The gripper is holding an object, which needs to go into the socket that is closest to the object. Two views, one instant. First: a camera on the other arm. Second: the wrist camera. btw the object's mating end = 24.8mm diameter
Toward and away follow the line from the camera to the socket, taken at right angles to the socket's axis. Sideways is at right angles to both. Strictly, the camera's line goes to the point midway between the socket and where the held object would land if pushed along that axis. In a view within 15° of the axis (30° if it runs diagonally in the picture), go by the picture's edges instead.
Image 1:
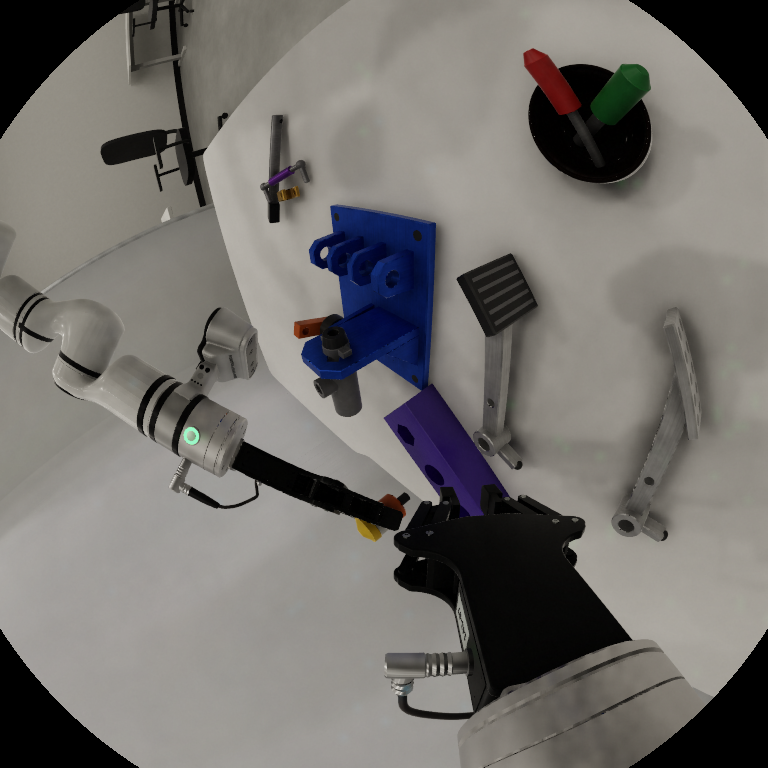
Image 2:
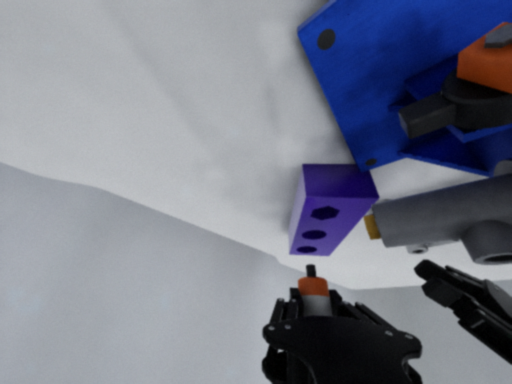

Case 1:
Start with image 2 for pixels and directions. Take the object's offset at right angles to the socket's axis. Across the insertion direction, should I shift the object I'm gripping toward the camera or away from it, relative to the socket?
I should shift it away from the camera.
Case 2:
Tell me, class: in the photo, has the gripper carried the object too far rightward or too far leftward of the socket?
It has carried it too far leftward.
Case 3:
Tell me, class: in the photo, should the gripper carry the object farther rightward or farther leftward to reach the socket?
It should carry it farther rightward.
